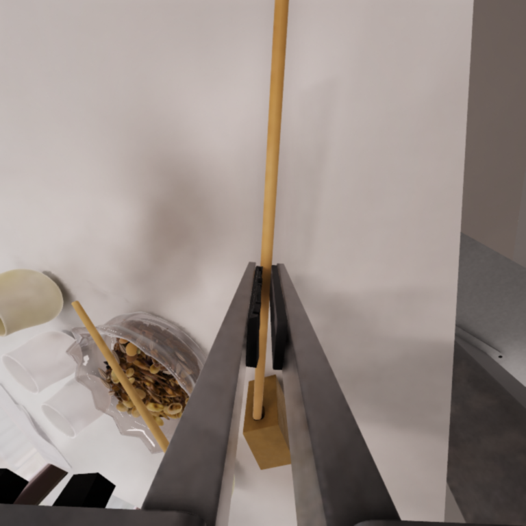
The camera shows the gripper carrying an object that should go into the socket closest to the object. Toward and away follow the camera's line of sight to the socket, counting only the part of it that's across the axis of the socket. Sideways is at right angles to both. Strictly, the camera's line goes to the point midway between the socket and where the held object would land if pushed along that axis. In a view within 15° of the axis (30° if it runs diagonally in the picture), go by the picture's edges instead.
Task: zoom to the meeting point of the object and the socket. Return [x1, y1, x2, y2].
[200, 360, 300, 460]
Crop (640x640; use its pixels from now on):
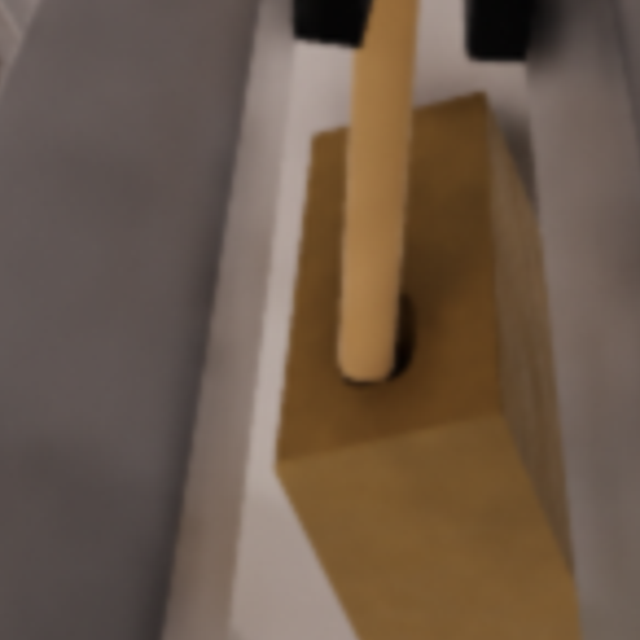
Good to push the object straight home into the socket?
Not yet. Swing the object's tail end 16° left and 16° to the far side, pivoting on its leading end. Shift the object 1.9 mm right and 2.1 mm to the far side. Then guide it straight in.
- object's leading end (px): [366, 352]
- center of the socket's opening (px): [377, 338]
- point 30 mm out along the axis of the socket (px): [297, 160]
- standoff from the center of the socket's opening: 2.0 mm
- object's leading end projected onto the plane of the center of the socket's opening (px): [371, 363]
